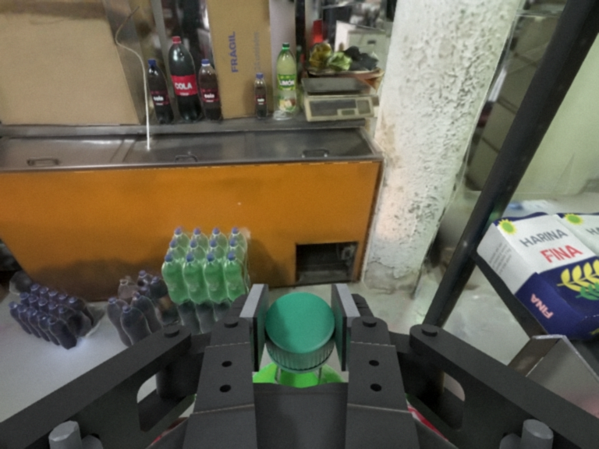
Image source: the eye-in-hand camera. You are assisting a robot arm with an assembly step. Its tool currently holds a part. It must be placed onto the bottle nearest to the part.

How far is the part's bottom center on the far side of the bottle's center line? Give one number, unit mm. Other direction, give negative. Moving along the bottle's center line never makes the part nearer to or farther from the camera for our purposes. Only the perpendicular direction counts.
-3.0

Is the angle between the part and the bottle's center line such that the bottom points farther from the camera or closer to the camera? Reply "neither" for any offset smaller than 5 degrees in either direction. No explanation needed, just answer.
neither
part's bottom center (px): (300, 339)
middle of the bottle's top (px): (298, 372)
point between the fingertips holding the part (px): (300, 308)
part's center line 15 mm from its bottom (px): (299, 320)
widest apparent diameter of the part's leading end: 69 px
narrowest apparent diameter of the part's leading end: 63 px
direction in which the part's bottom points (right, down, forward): [0.00, 0.77, 0.64]
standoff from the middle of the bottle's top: 35.3 mm
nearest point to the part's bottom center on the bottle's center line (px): (299, 333)
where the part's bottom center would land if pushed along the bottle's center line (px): (299, 377)
